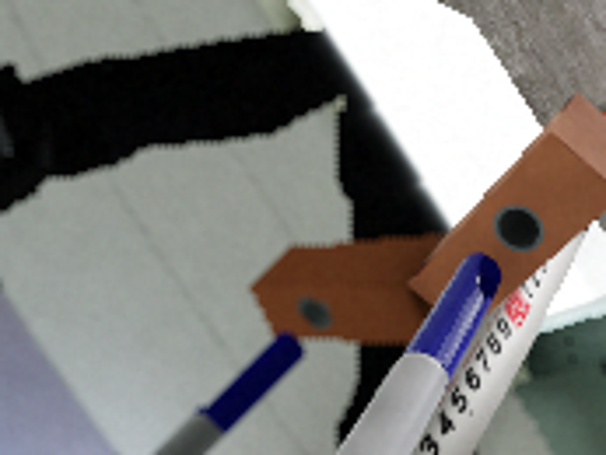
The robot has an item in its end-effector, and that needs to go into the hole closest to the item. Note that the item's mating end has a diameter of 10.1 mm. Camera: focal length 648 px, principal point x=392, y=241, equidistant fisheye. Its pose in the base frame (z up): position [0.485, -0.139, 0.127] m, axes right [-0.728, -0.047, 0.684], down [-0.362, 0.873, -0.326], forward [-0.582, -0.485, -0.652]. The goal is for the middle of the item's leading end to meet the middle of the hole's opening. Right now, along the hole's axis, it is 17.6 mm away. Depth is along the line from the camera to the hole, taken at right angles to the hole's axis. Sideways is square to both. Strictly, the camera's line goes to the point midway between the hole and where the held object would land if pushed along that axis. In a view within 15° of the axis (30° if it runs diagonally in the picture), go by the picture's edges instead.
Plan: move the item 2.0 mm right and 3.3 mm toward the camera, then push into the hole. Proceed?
Not yet. Tilt the item's tail end 6.2° away from the camera, pivoting on its leading end. Then make that move, and push it straight in.

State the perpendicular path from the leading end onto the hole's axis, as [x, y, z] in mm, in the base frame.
[-0.1, 0.1, 3.9]

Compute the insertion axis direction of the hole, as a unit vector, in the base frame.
[-0.57, -0.82, 0.00]

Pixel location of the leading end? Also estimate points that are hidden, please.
x=481, y=272

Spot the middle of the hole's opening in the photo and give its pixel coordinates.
x=518, y=228

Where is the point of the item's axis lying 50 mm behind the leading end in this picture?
x=399, y=414

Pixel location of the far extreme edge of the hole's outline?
x=509, y=243

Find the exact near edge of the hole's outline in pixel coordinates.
x=528, y=213

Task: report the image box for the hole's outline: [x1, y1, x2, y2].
[497, 209, 539, 247]

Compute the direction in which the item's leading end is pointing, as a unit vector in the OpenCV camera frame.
[0.39, -0.45, 0.80]

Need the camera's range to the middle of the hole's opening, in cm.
16.2 cm

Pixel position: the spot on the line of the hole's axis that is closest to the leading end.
x=495, y=267

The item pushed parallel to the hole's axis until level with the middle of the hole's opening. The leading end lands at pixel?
x=506, y=233

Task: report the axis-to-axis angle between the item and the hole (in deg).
6.5°
